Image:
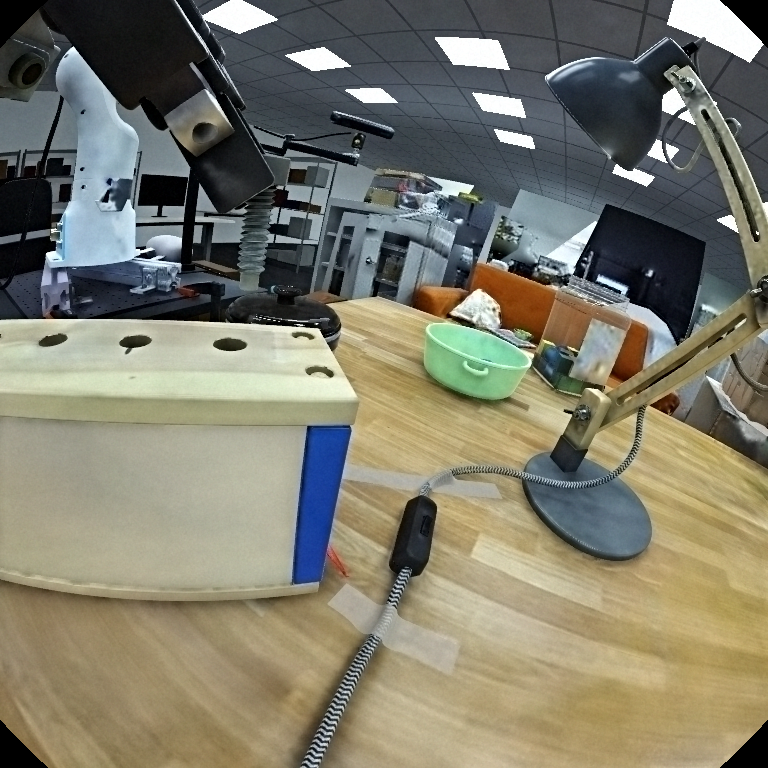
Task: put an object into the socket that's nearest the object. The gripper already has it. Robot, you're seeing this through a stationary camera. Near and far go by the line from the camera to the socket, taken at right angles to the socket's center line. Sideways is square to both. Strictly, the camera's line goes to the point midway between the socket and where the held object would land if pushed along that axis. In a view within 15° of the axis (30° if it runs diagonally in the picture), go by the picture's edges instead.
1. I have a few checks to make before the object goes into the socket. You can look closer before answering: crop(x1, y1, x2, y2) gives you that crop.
crop(130, 200, 350, 420)
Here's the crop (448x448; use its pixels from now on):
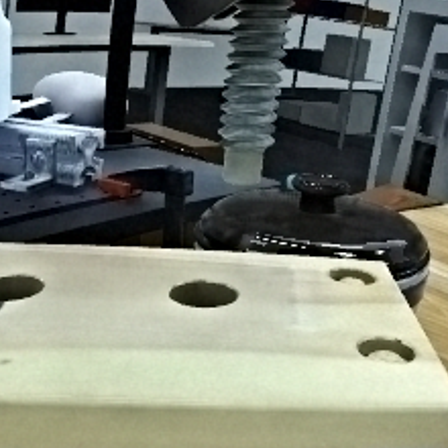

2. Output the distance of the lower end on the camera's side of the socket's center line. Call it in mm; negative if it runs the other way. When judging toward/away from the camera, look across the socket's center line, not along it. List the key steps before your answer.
Lower end at (241, 180), socket at (203, 293)
Gap along the axis ≈ 22.2 mm
Pushed straight in, it lands at (231, 287)
Its miss has a component of 7.1 px further from the camera
Scale that way ≈ 1.86 px/mm
Offset = 7.1 / 1.86 = 3.8 mm
So: -3.8
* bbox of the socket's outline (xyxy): [168, 280, 237, 307]
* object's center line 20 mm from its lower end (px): (253, 79)
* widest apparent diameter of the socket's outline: 69 px
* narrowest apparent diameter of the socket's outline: 27 px
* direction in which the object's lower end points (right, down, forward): [-0.22, 0.85, 0.47]
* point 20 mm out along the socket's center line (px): (210, 194)
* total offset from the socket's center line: 6.9 mm
